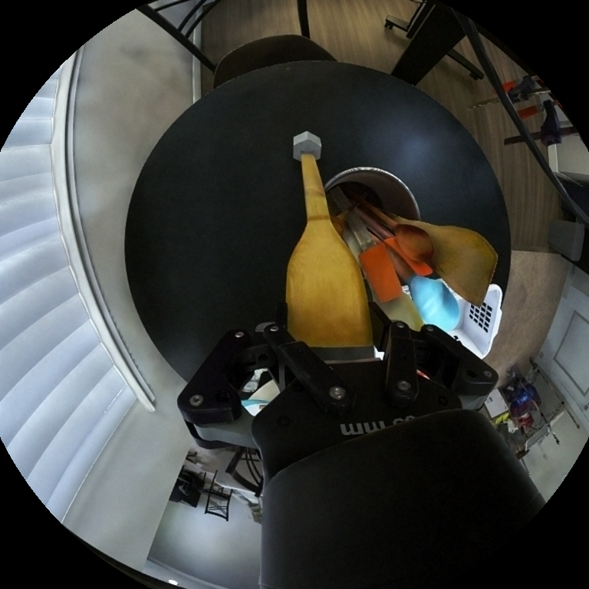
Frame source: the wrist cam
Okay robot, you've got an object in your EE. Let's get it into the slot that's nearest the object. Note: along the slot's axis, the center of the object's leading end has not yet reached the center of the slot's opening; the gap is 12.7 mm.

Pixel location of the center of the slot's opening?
[307, 151]

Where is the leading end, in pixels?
[307, 155]

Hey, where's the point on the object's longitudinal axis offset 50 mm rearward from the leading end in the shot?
[309, 168]

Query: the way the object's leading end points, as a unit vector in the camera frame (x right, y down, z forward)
[-0.02, -0.85, 0.53]

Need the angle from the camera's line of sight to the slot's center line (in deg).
30 degrees

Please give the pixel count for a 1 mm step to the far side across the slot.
0.5

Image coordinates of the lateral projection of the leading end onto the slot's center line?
[307, 155]

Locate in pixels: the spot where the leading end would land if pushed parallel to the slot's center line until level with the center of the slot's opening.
[306, 151]

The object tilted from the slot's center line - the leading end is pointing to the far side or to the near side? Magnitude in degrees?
far side, 8 degrees

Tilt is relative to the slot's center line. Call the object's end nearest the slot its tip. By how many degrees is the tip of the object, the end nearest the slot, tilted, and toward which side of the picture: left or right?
2° to the left

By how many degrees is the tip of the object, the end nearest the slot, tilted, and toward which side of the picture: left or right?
2° to the left
